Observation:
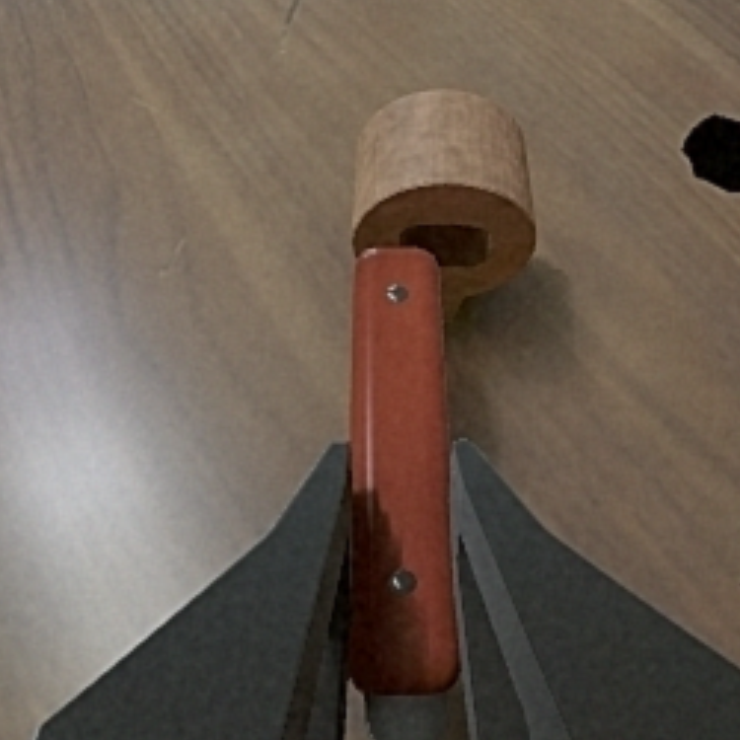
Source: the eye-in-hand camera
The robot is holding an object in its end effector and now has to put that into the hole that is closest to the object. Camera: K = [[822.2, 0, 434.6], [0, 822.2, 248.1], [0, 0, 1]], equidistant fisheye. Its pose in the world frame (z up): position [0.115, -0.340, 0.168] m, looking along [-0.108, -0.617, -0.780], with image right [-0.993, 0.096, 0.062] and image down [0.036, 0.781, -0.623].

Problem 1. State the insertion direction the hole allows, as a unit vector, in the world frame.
[-0.08, -1.00, 0.00]
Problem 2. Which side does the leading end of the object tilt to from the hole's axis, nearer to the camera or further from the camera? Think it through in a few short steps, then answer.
If it were straight, the object would be seen about 52° from end-on
It's seen about 49° from end-on
Its rear end leans 52 - 49 = 3° nearer to the camera, so its leading end points further from the camera
Answer: Further
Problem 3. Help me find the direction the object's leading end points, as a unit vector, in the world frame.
[-0.06, -1.00, -0.06]
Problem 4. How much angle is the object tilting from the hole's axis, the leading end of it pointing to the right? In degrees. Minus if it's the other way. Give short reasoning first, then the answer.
Leading end at [396, 257]
50 mm back along its center line: [399, 480]
If it were straight, that would be at [393, 486]
The difference has a component of 6.0 px to the right
At about 5.87 px/mm, that's 6.0 / 5.87 = 1.0 mm
Its rear end leans asin(1.0 / 50) = 1° that way, so its leading end points to the left
Answer: -1
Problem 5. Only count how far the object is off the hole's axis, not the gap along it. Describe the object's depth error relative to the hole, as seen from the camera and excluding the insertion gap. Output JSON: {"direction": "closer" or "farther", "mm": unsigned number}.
{"direction": "closer", "mm": 4.5}
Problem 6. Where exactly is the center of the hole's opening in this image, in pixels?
[444, 246]
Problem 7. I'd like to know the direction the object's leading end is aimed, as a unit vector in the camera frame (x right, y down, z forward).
[-0.04, -0.75, 0.67]
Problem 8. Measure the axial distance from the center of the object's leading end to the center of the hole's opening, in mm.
6.4 mm
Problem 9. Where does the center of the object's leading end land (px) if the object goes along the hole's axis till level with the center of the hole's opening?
[396, 233]
